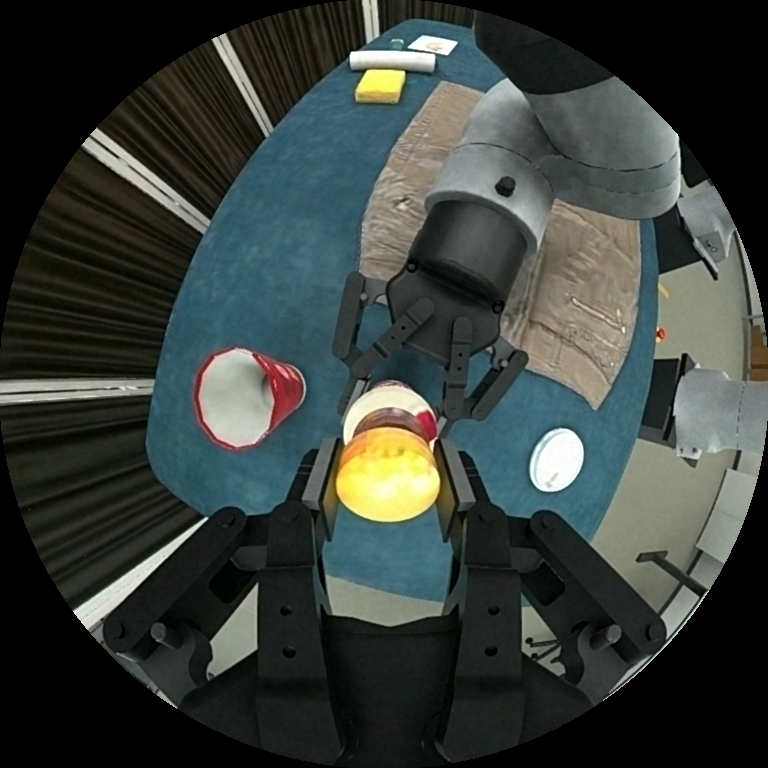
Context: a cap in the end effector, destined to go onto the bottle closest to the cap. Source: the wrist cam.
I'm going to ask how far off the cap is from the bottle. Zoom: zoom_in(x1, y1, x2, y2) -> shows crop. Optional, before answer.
zoom_in(310, 410, 450, 550)
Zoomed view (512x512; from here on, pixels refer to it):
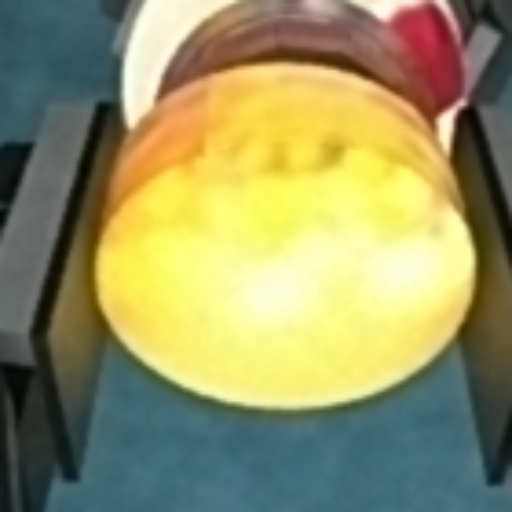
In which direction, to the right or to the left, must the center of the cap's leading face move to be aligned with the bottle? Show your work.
Leading end at (280, 200), bottle at (295, 169)
Gap along the axis ≈ 5.6 mm
Pushed straight on, it lands at (281, 185)
Its miss has a component of 14.6 px to the left
Scale that way ≈ 8.46 px/mm
Offset = 14.6 / 8.46 = 1.7 mm
=> Right
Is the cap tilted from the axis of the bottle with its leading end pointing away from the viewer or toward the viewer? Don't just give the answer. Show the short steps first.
Leading end at (280, 200)
10 mm back along its center line: (281, 258)
If it were straight, that would be at (280, 232)
The difference has a component of 27.6 px away from the viewer
At about 8.73 px/mm, that's 27.6 / 8.73 = 3.2 mm
Its rear end leans asin(3.2 / 10) = 19° that way, so its leading end points toward the viewer
=> Toward
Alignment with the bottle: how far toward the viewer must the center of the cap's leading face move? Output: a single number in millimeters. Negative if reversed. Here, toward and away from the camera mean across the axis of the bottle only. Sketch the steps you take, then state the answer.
Leading end at (280, 200), bottle at (295, 169)
Gap along the axis ≈ 5.6 mm
Pushed straight on, it lands at (281, 185)
Its miss has a component of 15.6 px away from the viewer
Scale that way ≈ 7.93 px/mm
Offset = 15.6 / 7.93 = 2.0 mm
=> 2.0
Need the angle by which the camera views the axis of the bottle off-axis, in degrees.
18
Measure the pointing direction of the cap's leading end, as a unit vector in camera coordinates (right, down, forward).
[0.00, -0.35, 0.94]
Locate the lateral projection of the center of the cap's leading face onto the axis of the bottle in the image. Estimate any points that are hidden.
(296, 184)
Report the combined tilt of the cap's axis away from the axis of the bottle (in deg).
18
